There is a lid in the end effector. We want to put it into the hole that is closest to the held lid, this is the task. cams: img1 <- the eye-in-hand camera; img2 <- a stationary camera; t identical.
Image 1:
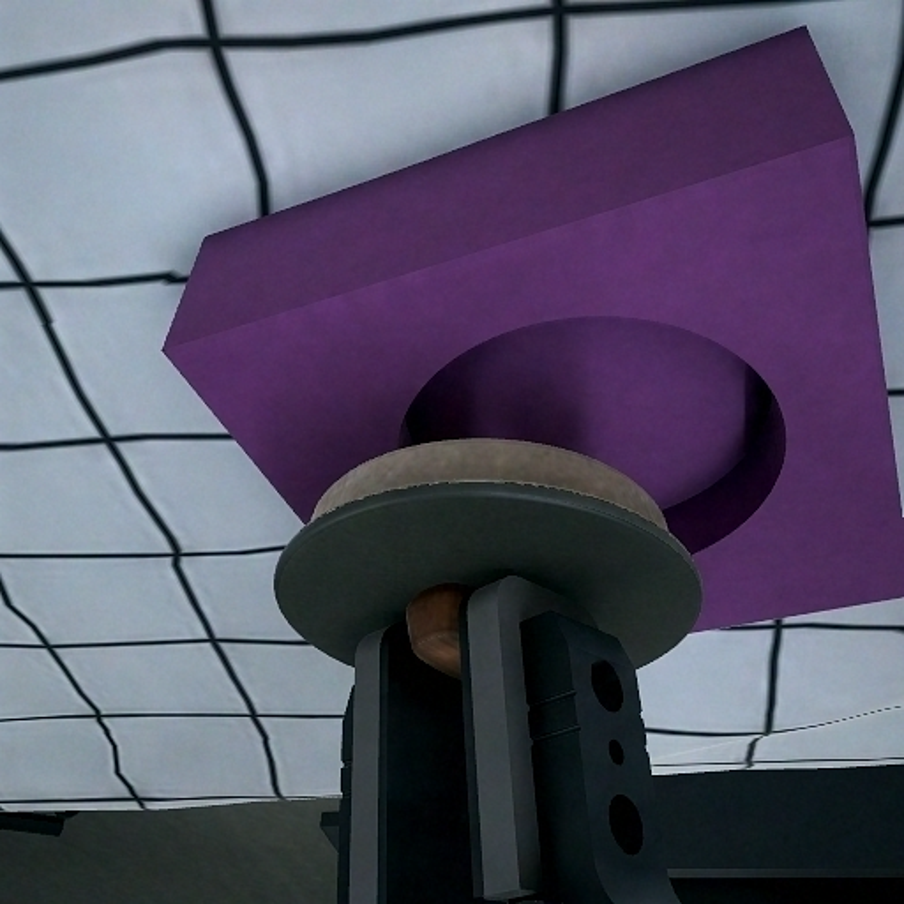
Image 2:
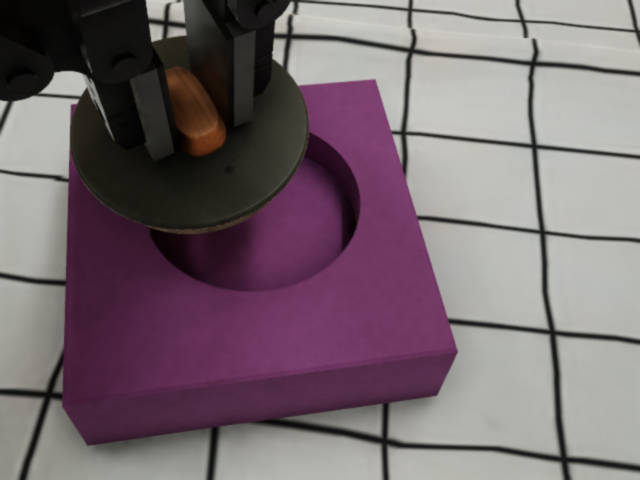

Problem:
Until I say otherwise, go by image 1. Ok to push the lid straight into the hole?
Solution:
No. Swing the lid's rear end 6° closer to the camera, pivoting on its leading end. Shift the lid 15.5 mm right and 1.3 mm farther from the camera. Then slide it straight in.
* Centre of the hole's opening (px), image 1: [587, 465]
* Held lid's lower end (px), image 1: [487, 541]
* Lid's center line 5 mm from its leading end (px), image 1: [487, 570]
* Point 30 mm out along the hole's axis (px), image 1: [597, 625]
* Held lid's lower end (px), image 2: [195, 149]
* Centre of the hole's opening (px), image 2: [253, 198]
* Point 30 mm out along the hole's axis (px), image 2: [250, 125]
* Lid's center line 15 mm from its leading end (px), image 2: [188, 114]
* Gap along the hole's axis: 16.1 mm
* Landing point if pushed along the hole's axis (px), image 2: [201, 186]
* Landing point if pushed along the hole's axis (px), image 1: [490, 461]

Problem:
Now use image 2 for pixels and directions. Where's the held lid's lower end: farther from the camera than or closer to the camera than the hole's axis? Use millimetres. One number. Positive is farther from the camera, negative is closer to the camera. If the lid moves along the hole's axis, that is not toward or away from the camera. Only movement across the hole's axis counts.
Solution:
5.6

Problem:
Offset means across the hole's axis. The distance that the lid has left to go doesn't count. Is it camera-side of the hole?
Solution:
No.
